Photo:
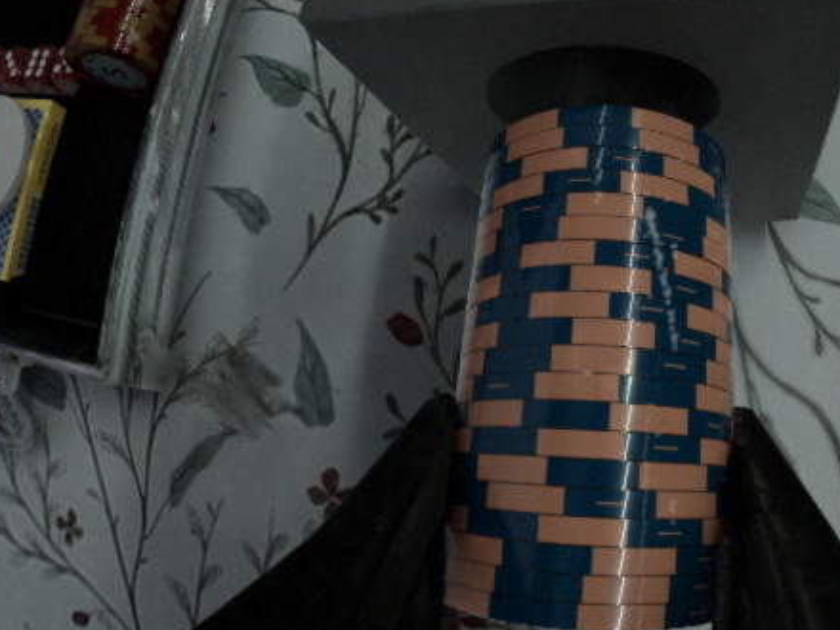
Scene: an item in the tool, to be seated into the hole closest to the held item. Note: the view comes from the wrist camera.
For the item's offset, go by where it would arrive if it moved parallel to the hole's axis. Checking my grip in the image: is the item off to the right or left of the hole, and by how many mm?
Right, 1.3 mm

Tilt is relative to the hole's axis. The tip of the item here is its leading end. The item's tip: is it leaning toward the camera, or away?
away
